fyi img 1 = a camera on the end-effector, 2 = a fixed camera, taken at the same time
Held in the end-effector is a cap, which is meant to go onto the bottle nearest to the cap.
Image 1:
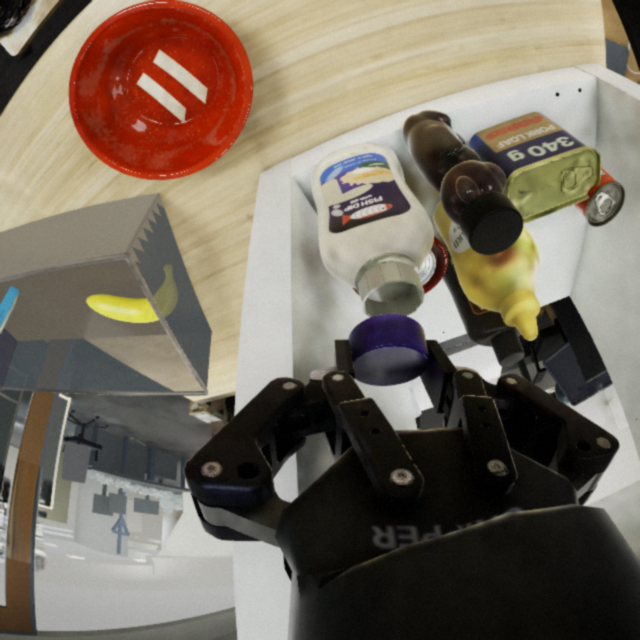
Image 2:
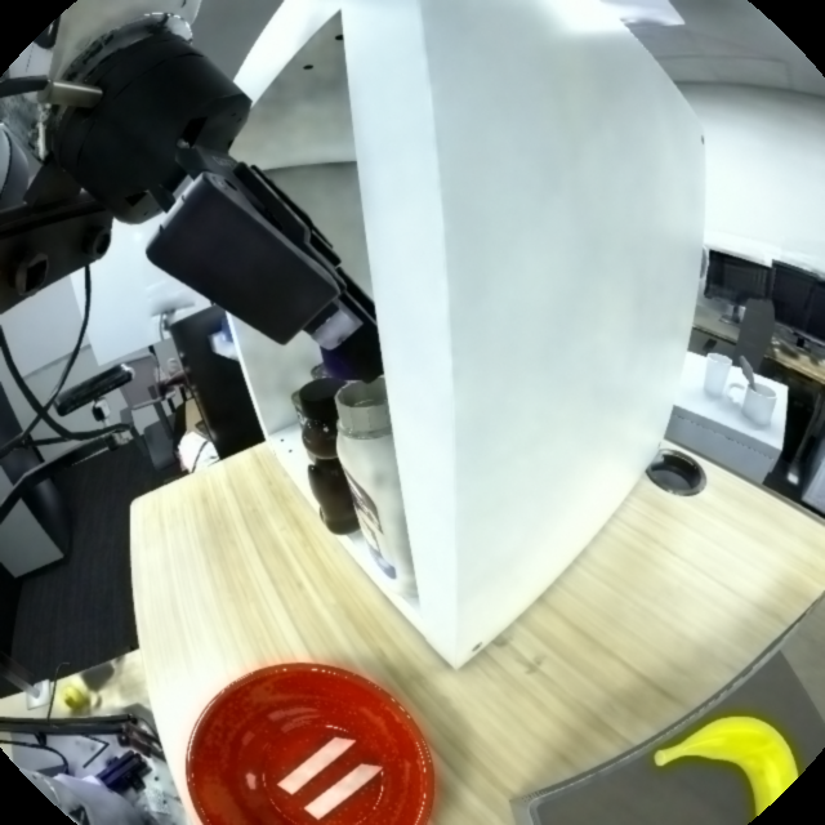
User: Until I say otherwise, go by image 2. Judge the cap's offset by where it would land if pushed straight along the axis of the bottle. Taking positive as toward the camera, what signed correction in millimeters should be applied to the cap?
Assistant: -8.6 mm
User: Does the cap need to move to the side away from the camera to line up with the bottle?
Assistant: Yes
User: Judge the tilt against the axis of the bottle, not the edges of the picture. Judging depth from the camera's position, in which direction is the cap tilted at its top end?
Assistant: Toward the camera's position
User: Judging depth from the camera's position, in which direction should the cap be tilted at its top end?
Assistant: Away from the camera's position
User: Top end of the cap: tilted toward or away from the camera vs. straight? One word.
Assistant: toward
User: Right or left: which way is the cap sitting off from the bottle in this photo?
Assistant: right
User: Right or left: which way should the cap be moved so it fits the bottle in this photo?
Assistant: left
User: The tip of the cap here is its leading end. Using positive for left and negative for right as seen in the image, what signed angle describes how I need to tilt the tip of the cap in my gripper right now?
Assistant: 2°
